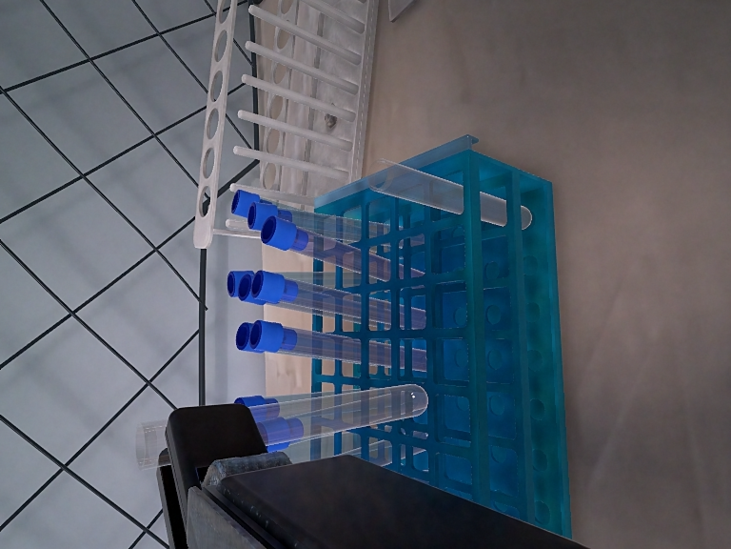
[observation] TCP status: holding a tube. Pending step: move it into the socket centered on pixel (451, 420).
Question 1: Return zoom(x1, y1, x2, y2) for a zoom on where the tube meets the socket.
zoom(290, 260, 510, 480)
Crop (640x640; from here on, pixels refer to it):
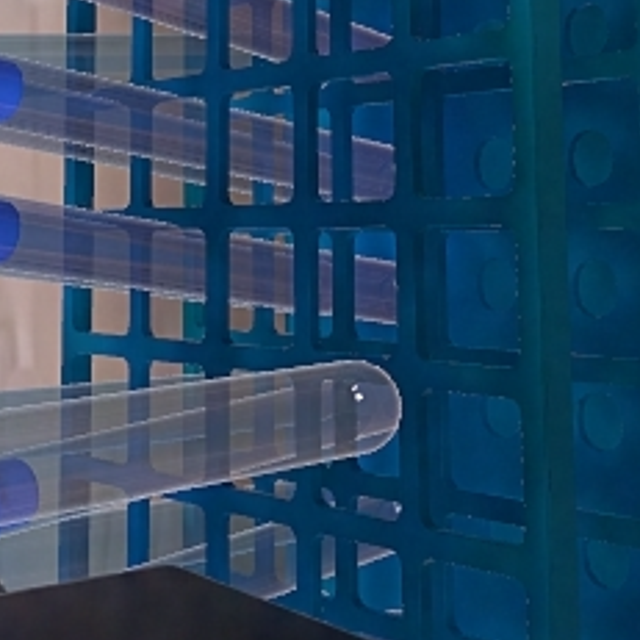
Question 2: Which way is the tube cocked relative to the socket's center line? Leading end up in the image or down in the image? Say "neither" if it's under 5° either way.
neither
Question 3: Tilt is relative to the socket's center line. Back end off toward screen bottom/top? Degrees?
Toward screen bottom, 2.4°
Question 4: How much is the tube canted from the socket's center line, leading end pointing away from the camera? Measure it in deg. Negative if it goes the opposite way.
-3.1
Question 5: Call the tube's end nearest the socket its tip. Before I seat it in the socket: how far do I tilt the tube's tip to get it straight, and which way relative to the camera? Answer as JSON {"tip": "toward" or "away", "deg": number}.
{"tip": "away", "deg": 3.1}
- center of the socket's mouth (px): [467, 465]
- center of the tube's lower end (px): [388, 401]
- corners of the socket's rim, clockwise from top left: [415, 388], [520, 399], [524, 550], [418, 527]
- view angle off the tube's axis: 47.2°
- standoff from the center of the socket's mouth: 13 mm
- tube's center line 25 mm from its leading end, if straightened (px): [243, 416]
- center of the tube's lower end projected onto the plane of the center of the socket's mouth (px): [453, 394]
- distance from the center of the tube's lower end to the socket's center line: 9 mm
